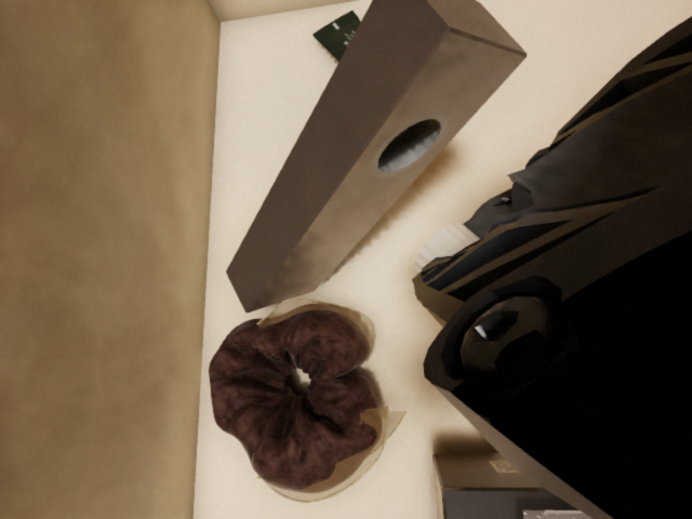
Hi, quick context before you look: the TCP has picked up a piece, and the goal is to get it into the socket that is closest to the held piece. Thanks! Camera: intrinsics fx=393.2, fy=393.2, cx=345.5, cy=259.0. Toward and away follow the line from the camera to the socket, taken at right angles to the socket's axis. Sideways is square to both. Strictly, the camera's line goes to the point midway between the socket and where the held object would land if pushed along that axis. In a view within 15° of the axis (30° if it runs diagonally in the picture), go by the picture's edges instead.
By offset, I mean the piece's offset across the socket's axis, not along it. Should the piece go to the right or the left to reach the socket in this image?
The right
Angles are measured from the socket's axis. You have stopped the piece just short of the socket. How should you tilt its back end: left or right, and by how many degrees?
Left, 15°
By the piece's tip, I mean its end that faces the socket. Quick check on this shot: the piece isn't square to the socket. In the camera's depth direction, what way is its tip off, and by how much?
Away from the camera, 22°
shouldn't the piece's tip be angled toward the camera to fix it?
yes
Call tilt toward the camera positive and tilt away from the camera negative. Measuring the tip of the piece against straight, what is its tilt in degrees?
-22°
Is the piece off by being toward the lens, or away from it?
Toward the lens, 5.4 mm.
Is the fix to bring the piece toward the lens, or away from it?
Away from the lens, 5.4 mm.
